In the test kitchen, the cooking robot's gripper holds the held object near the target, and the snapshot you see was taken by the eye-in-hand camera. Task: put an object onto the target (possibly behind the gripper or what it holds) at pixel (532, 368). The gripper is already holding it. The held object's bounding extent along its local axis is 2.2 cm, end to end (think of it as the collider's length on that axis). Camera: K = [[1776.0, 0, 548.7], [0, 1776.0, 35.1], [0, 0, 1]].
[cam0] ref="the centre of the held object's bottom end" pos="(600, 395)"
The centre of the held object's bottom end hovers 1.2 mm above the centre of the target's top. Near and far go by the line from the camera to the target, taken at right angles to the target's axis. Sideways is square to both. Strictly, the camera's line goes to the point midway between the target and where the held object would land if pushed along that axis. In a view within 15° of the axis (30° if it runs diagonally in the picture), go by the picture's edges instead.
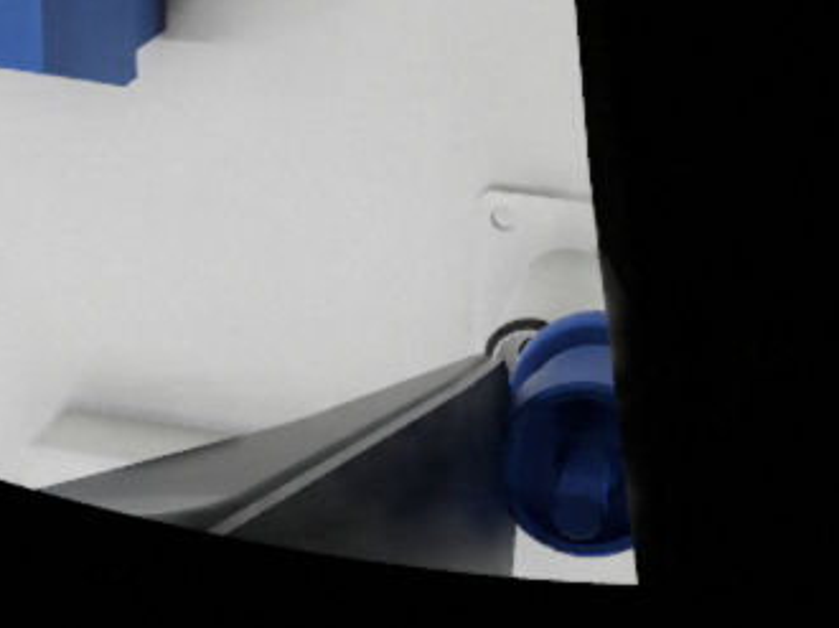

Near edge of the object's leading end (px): (634, 315)
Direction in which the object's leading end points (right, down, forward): [0.10, -0.17, 0.98]
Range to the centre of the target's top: 14.7 cm
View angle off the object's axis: 21 degrees
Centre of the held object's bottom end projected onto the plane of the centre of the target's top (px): (603, 388)
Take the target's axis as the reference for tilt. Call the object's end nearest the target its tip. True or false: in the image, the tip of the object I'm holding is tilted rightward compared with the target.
False
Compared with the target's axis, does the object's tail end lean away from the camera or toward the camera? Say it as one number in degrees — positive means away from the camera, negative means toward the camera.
-9
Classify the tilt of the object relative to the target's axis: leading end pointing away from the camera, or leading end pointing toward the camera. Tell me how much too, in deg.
Away, 9 degrees
